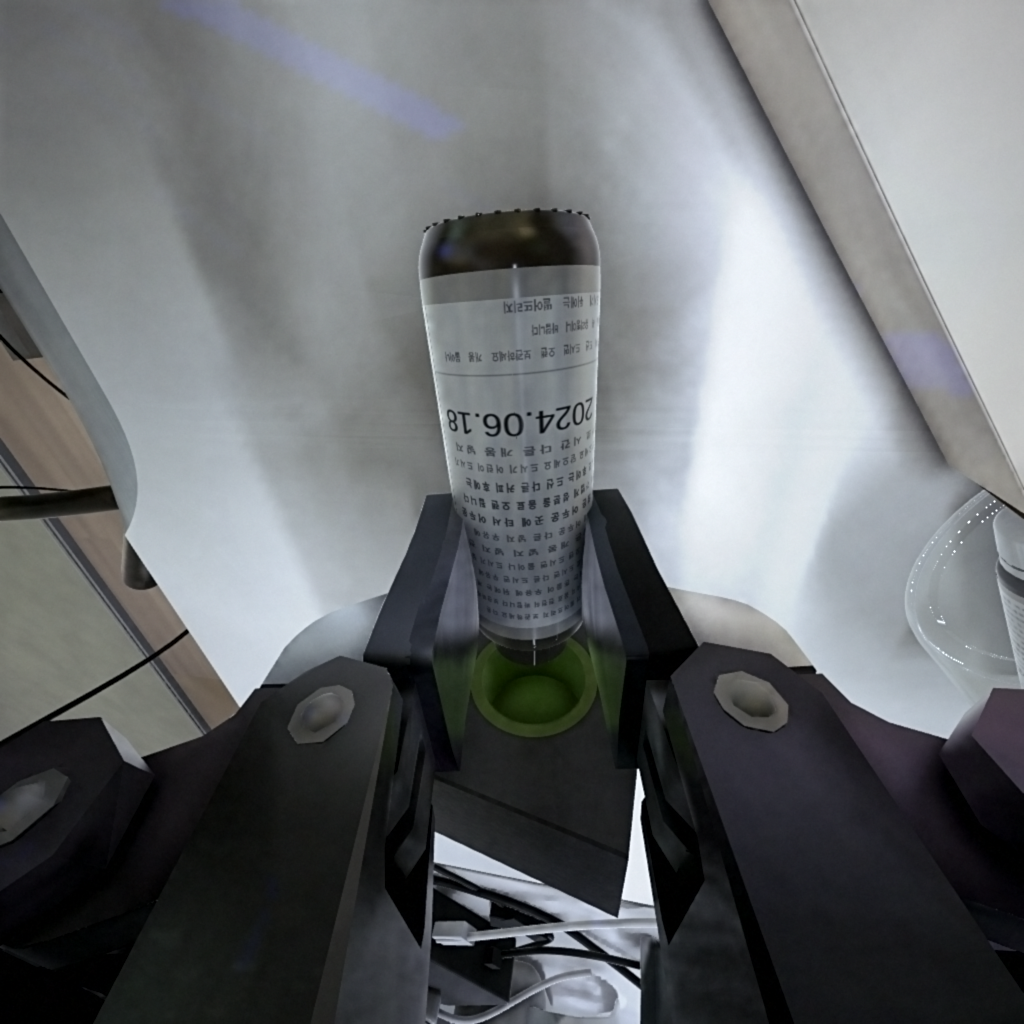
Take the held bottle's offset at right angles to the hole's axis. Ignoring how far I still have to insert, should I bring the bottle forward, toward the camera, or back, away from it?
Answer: I should bring it back.
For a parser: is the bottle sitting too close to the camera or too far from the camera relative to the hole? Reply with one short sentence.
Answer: It is too close to the camera.
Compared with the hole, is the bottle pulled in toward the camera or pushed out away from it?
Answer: Pulled in
